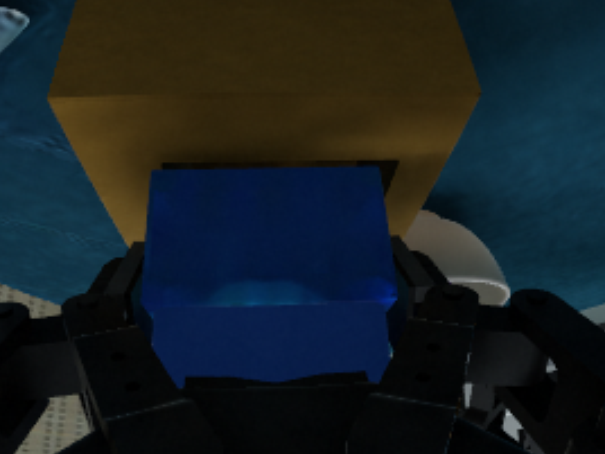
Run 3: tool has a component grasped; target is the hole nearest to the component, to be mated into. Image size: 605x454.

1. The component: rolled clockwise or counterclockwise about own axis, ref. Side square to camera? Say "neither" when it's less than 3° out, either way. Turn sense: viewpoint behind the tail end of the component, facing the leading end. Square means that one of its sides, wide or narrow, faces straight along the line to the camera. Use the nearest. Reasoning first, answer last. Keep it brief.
Across its leading end, its midline runs from (167, 220) to (361, 216)
Square to the camera, that would run from (167, 221) to (362, 215)
So it's rolled about 1° clockwise
Answer: neither
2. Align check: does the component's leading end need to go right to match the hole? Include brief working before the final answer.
Leading end at (264, 219), hole at (278, 214)
Gap along the axis ≈ 3.0 mm
Pushed straight in, it lands at (264, 210)
Its miss has a component of 13.8 px left
Scale that way ≈ 3.09 px/mm
Offset = 13.8 / 3.09 = 4.5 mm
Answer: yes
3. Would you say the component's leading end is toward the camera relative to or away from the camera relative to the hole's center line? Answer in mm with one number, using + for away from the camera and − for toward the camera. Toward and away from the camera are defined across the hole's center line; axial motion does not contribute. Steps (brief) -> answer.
Leading end at (264, 219), hole at (278, 214)
Gap along the axis ≈ 3.0 mm
Pushed straight in, it lands at (264, 210)
Its miss has a component of 4.8 px toward the camera
Scale that way ≈ 1.36 px/mm
Offset = 4.8 / 1.36 = 3.5 mm
Answer: -3.5
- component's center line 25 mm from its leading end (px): (267, 294)
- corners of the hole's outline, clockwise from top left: (159, 162), (400, 159), (362, 250), (190, 253)
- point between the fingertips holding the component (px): (267, 272)
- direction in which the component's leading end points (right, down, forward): [-0.02, -0.84, 0.54]
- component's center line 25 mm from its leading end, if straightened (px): (266, 294)
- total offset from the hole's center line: 5.7 mm
